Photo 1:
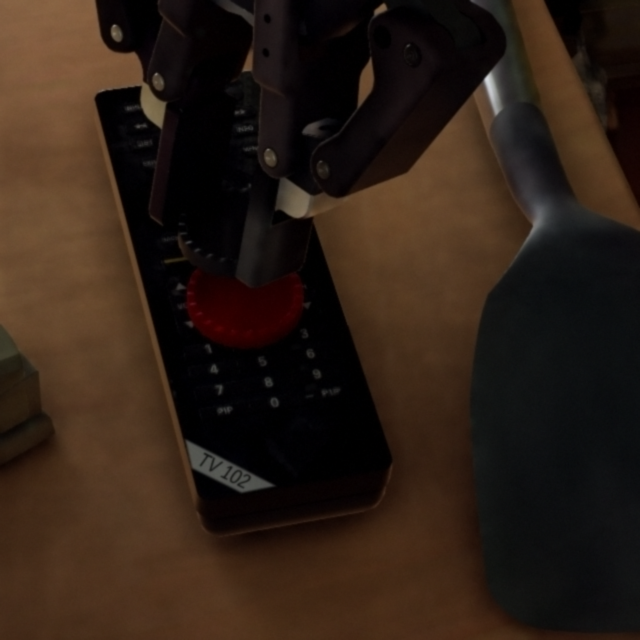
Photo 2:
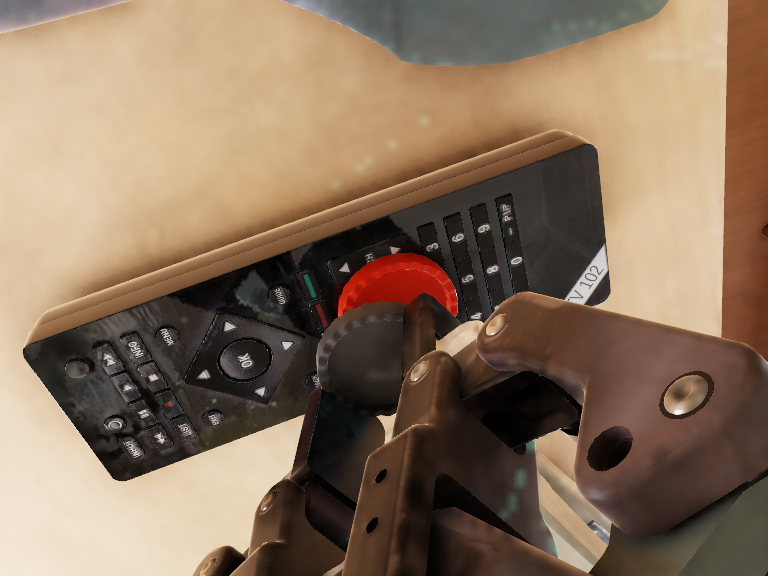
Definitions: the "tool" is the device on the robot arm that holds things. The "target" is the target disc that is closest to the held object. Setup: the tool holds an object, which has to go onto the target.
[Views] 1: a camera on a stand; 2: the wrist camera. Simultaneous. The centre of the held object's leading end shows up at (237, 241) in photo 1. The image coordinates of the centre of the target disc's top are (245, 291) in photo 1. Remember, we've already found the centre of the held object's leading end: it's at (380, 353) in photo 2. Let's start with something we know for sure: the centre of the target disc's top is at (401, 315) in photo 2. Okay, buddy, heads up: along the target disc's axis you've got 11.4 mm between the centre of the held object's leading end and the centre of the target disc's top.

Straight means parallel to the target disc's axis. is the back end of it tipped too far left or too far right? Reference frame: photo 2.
left
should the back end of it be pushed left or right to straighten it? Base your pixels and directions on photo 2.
right
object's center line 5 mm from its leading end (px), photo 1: (237, 227)
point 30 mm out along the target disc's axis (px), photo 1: (247, 219)
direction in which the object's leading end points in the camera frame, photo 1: [-0.03, 0.73, 0.68]
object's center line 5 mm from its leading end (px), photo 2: (382, 365)
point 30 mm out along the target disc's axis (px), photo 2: (433, 383)
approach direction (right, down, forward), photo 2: [-0.23, -0.50, 0.83]
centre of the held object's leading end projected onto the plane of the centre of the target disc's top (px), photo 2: (370, 329)
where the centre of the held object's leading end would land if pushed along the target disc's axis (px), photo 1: (236, 267)
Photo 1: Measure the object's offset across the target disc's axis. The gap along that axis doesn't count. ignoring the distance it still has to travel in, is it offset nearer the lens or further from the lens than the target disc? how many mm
further from the lens, 8.7 mm
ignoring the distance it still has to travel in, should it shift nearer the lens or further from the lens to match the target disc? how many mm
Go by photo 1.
nearer the lens, 8.7 mm
